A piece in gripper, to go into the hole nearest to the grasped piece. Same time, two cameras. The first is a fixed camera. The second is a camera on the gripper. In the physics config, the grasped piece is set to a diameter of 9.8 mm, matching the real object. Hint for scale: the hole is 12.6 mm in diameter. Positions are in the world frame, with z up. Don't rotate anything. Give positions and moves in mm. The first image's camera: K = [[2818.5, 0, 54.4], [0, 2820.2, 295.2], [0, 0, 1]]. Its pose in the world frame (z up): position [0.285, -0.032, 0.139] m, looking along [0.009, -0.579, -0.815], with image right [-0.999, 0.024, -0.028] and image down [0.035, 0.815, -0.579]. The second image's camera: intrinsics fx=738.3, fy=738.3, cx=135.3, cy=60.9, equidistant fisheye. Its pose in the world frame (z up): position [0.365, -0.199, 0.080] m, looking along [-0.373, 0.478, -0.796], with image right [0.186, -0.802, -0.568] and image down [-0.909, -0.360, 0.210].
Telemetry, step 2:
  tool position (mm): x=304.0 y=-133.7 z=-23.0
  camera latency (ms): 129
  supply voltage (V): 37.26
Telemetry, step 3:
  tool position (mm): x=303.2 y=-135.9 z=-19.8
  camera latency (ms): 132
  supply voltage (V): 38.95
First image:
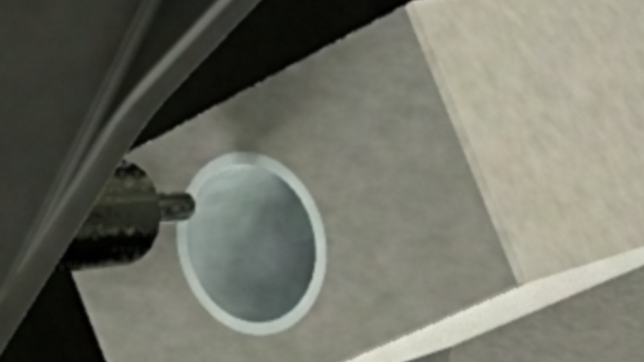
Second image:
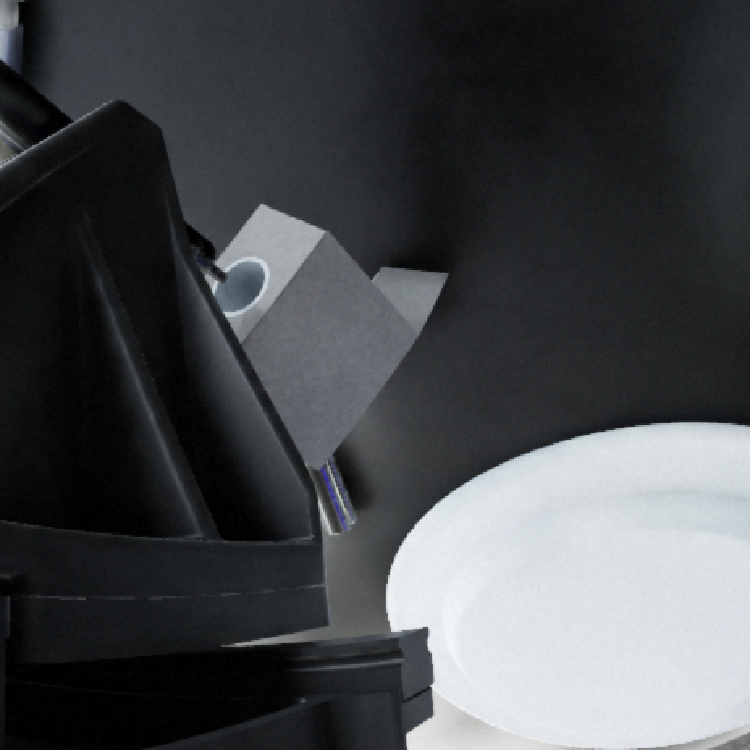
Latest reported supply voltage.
38.95 V
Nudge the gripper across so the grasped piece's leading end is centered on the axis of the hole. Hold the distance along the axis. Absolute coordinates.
x=303.0 y=-133.0 z=-22.6
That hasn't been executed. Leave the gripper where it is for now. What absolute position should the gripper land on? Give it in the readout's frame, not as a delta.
x=303.2 y=-135.9 z=-19.8
